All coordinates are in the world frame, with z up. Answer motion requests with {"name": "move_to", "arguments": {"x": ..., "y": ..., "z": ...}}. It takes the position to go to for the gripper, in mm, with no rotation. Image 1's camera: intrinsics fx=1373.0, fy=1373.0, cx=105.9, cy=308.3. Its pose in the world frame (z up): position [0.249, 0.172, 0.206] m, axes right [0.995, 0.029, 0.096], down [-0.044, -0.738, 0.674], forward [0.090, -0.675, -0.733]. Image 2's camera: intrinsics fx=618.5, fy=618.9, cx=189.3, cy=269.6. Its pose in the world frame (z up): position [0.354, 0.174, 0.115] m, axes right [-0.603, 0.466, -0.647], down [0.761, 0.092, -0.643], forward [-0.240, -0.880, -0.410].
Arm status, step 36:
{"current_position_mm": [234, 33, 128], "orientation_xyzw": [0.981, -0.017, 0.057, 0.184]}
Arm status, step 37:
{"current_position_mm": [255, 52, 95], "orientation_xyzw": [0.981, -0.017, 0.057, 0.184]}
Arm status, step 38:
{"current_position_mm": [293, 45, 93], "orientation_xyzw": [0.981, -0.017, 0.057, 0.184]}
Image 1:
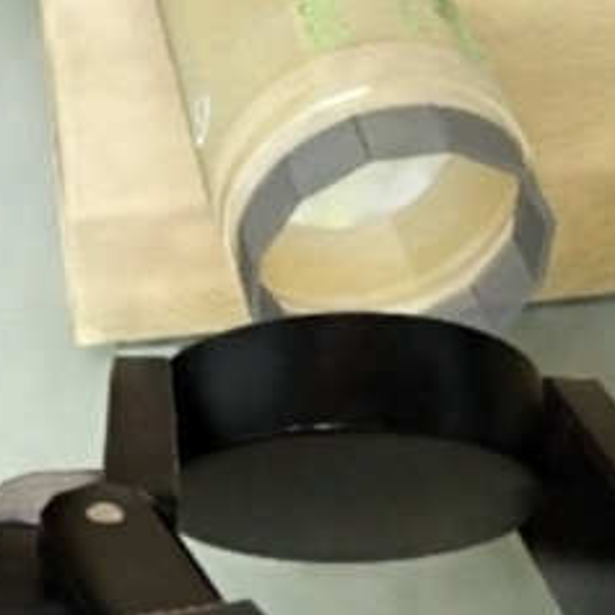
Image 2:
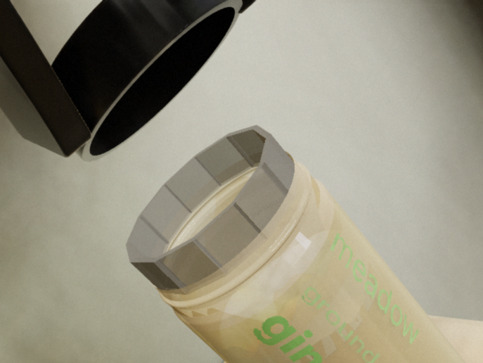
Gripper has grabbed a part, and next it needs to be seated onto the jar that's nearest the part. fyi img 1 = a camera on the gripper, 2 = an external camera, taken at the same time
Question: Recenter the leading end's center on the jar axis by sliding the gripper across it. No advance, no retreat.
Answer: {"name": "move_to", "arguments": {"x": 306, "y": 48, "z": 93}}
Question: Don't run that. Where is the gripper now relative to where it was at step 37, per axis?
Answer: [38, -7, -2]
